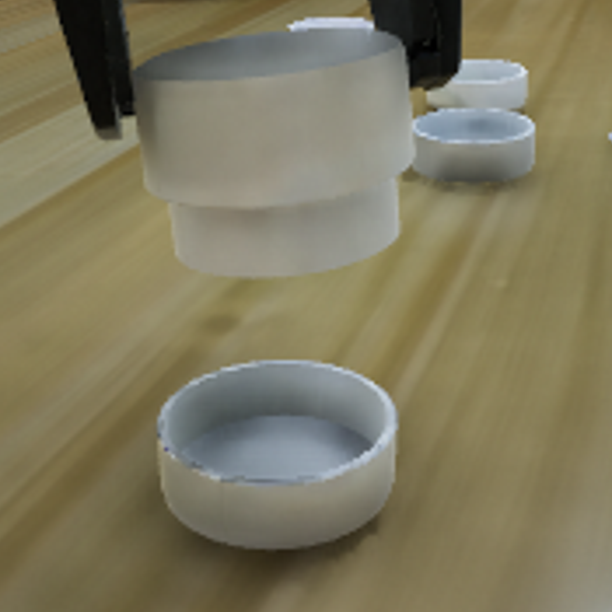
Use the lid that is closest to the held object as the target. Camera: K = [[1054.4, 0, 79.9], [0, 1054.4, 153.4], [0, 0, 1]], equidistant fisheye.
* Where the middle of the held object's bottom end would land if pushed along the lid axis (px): (292, 422)
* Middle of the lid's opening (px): (276, 416)
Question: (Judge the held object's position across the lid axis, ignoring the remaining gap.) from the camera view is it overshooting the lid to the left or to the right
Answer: to the right
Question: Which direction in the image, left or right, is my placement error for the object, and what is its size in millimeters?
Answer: Right, 2.1 mm
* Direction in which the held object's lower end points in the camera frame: [0.15, 0.96, 0.22]
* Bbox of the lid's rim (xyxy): [165, 363, 387, 479]
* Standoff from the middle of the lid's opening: 27.6 mm
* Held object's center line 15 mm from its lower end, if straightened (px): (281, 122)
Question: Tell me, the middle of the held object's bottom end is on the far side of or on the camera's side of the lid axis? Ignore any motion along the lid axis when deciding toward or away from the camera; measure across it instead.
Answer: Camera's side
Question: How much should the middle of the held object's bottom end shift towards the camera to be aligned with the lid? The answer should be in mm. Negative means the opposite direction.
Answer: -1.8
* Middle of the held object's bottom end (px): (286, 236)
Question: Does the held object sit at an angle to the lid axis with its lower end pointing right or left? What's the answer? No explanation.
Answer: Right
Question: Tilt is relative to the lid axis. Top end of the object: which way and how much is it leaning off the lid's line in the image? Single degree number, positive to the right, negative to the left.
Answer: -3.4°
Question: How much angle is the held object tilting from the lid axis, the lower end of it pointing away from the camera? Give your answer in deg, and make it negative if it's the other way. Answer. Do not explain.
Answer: -3.2
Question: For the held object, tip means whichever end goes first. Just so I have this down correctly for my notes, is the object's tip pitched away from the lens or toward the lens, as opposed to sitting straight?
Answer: Toward
